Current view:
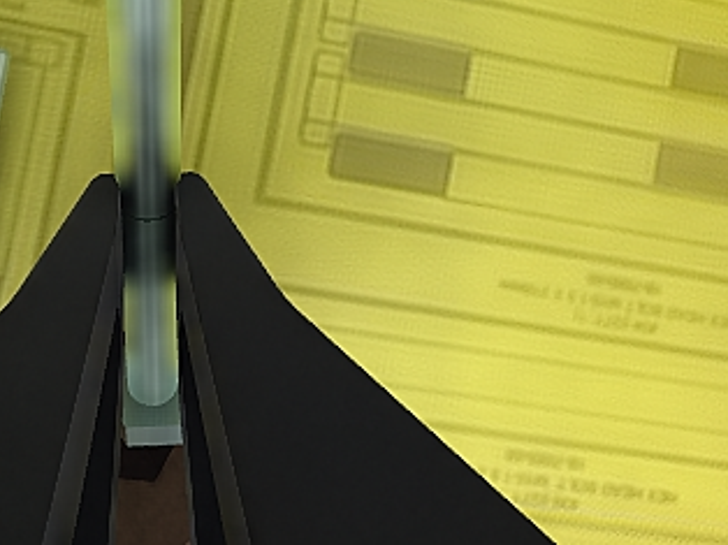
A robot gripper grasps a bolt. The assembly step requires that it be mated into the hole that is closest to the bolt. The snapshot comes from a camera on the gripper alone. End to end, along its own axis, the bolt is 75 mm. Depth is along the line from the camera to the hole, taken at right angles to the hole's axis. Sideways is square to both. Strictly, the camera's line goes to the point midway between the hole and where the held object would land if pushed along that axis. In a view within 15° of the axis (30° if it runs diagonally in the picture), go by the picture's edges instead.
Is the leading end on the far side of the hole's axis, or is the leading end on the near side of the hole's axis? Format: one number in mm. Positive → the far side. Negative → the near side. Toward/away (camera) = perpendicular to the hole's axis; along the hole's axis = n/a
-1.3
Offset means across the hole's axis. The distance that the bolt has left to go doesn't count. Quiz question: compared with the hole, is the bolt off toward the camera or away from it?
Toward it
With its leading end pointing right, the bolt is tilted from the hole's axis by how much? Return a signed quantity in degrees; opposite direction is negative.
14.3
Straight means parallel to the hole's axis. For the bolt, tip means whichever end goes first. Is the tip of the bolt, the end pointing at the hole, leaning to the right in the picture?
Yes
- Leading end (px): [153, 404]
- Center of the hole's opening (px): [126, 431]
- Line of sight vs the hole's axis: 32.9 deg
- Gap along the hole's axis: 10.7 mm
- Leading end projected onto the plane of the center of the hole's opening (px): [135, 445]
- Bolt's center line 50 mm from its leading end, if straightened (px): [262, 156]
